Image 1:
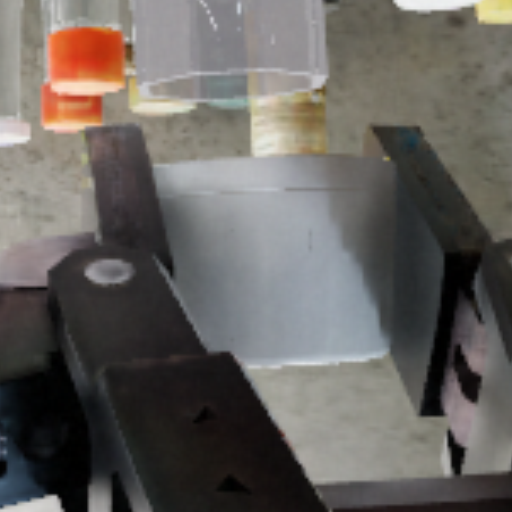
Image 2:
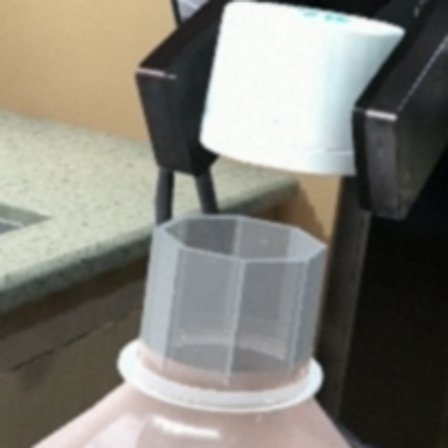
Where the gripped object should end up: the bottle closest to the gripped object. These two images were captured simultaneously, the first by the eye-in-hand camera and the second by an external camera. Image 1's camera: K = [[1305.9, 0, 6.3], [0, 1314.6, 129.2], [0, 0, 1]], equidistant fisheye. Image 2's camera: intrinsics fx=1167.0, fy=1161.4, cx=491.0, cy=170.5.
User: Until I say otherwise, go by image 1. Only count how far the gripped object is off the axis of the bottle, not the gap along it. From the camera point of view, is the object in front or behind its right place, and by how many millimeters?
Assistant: In front, 13.2 mm
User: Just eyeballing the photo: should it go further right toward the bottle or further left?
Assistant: It should go further left.
